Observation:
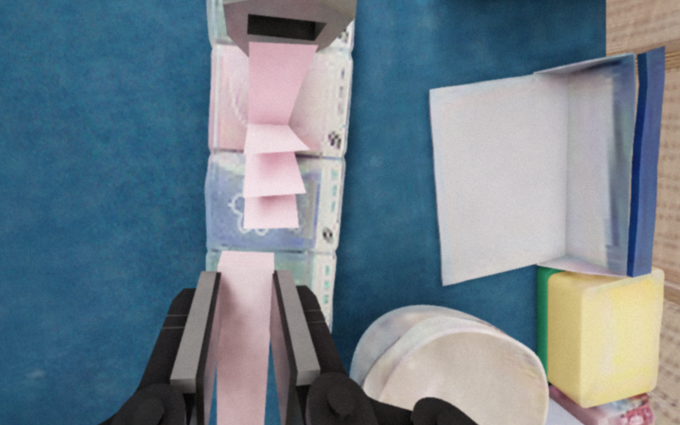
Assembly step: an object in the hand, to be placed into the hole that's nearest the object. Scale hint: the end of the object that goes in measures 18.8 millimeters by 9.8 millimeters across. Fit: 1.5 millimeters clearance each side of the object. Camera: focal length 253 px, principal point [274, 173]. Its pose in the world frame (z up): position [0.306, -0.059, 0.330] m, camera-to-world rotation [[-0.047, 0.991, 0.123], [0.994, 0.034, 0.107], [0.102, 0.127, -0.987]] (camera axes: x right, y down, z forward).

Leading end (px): [247, 259]
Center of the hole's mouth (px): [284, 28]
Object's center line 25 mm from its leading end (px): [245, 317]
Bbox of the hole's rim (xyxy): [247, 13, 327, 40]
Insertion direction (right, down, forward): [0.05, -0.99, -0.12]
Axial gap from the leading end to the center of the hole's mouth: 74.0 mm
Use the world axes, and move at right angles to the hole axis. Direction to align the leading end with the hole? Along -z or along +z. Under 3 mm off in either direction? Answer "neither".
+z
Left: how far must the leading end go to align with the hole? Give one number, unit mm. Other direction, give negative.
-8.9
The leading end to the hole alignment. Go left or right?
Right
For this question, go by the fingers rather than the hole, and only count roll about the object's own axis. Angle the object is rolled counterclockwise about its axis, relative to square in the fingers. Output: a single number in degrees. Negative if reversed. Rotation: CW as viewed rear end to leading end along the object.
5
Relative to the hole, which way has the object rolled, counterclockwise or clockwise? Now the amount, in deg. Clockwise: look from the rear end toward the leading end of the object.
6 degrees counterclockwise
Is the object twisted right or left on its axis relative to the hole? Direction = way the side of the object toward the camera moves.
Left
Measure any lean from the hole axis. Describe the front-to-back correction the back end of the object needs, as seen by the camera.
Leaning toward the camera
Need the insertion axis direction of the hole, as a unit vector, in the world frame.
[-1.00, 0.00, 0.00]
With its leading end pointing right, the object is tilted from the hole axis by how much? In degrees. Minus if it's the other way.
0
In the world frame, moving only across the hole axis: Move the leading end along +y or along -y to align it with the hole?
+y
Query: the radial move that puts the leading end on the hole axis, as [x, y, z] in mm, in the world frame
[0.0, 8.5, 5.5]
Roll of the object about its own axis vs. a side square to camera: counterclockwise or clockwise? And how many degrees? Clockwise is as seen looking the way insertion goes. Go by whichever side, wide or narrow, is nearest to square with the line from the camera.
4 degrees counterclockwise
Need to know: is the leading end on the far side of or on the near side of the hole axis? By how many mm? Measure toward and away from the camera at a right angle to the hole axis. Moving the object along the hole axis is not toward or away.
4.9 mm to the far side
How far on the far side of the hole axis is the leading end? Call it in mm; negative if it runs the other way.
4.9
